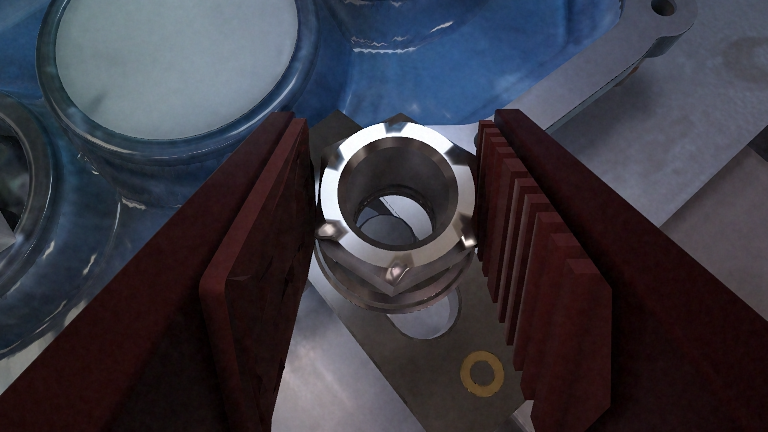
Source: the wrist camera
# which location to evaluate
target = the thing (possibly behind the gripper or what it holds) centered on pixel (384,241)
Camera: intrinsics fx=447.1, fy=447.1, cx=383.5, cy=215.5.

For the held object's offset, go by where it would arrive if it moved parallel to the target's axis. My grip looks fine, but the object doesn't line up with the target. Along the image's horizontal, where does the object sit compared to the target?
To the right of it.
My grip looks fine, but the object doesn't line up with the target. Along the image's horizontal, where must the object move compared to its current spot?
To the left of it.
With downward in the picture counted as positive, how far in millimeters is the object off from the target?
+0.9 mm
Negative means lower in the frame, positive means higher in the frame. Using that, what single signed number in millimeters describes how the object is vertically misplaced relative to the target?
-0.9 mm
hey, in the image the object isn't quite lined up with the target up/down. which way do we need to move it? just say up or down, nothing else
up
